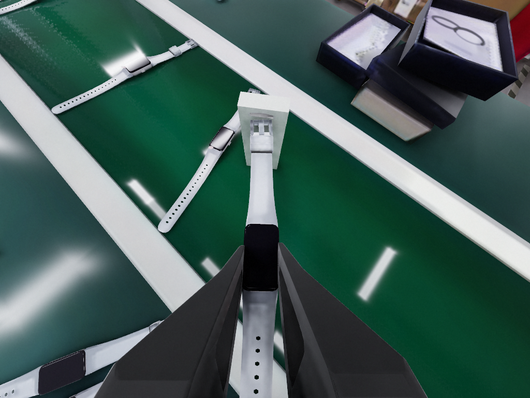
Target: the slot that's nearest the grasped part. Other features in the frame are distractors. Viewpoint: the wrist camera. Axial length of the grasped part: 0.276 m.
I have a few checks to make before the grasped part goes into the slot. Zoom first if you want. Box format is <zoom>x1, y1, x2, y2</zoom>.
<zoom>220, 90, 320, 190</zoom>
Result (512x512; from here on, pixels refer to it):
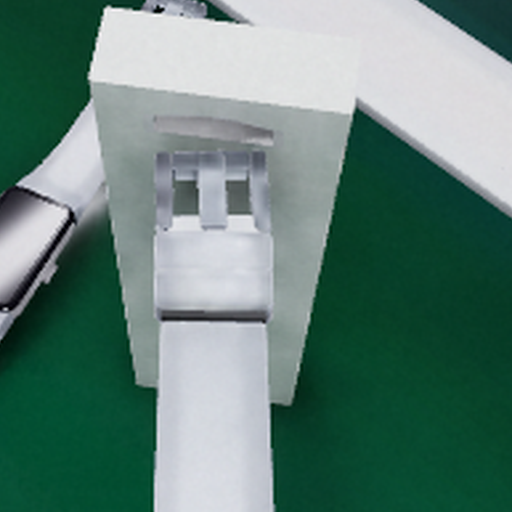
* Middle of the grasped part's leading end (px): (211, 151)
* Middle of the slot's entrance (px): (213, 128)
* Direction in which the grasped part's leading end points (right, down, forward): [0.00, -0.95, 0.32]
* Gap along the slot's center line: 1.9 mm
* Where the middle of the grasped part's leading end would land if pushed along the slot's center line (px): (213, 143)
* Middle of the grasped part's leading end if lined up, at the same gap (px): (211, 136)
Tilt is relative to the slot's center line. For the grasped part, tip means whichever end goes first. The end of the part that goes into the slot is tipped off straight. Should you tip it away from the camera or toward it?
toward
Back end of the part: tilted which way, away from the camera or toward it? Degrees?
Toward the camera, 2°
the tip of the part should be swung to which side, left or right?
right
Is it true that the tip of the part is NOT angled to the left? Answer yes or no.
no
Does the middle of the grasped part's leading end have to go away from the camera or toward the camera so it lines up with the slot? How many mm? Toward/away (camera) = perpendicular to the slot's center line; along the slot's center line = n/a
3.6 mm toward
